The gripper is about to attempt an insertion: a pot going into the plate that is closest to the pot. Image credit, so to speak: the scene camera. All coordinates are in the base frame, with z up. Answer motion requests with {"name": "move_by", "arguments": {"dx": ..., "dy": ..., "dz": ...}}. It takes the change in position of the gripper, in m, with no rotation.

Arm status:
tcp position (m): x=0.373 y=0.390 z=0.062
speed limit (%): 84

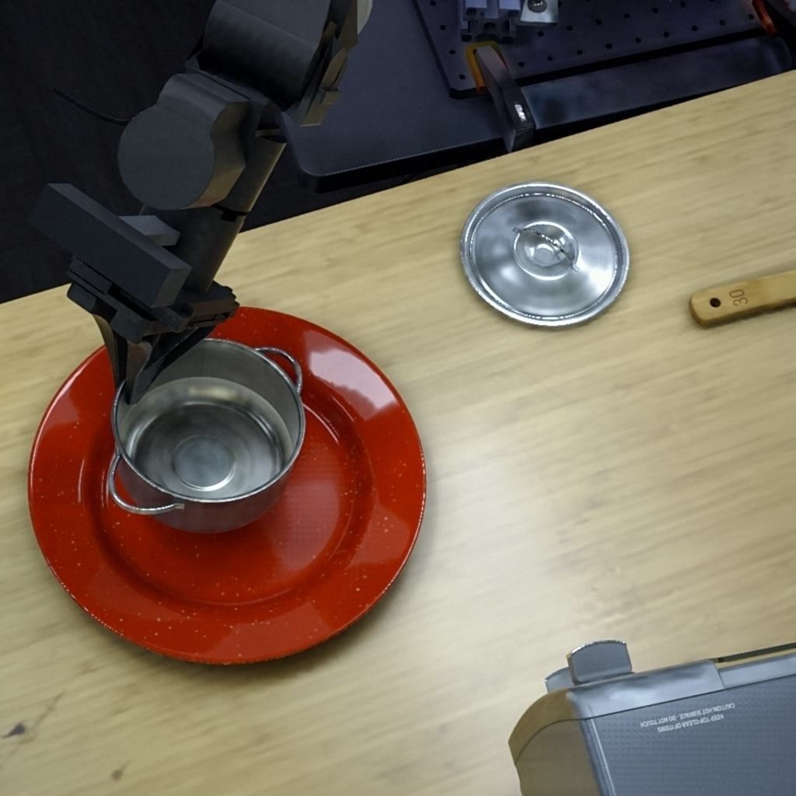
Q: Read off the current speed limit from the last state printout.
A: 84%
